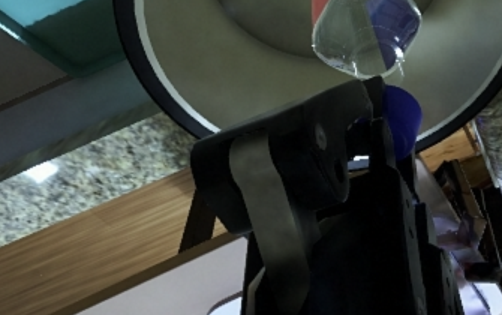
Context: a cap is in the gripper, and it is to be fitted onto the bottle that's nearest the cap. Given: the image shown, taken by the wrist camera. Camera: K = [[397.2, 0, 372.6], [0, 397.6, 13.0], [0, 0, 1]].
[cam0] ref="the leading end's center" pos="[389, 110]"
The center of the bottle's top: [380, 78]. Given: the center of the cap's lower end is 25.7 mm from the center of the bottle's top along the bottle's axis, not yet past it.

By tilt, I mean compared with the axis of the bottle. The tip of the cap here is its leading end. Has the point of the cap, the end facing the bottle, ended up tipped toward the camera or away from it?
Away from it

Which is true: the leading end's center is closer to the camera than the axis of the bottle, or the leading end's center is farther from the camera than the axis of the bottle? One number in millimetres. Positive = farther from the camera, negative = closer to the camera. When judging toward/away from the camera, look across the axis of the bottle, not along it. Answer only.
0.2

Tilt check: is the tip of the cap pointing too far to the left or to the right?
right

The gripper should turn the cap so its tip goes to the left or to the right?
So the tip goes to the left.

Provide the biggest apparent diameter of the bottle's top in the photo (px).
48 px

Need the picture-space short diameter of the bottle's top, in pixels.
38 px

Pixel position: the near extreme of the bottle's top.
[375, 59]

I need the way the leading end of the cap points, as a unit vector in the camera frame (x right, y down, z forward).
[0.27, -0.45, 0.85]

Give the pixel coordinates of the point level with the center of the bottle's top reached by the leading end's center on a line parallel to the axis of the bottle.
[380, 78]

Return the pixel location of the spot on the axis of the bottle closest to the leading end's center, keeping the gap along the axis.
[389, 110]
